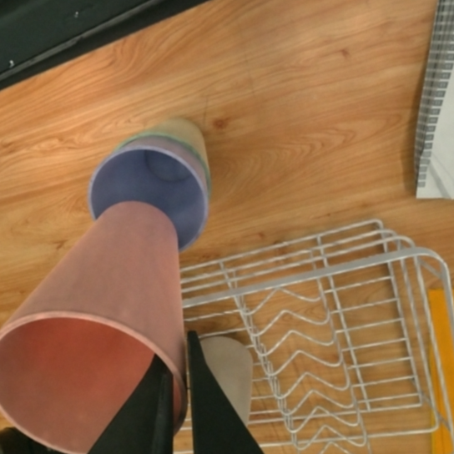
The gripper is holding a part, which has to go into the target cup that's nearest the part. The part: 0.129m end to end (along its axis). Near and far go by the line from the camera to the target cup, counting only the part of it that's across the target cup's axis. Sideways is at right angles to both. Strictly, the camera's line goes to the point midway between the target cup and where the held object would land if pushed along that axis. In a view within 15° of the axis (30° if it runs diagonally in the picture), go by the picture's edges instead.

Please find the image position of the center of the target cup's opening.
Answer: (146, 205)
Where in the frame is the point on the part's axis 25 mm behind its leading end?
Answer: (129, 256)
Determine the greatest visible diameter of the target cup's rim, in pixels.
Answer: 116
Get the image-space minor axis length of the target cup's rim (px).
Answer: 102
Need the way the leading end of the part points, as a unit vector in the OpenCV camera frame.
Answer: [0.11, -0.42, 0.90]
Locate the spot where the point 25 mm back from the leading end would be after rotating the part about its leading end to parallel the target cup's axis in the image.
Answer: (127, 255)
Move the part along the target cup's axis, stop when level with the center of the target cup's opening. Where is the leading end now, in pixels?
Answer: (136, 235)
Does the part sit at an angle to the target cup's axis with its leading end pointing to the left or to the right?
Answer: Left
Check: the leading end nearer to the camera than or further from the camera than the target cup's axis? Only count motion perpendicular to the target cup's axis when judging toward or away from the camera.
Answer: Further
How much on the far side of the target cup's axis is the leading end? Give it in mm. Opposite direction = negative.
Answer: 26
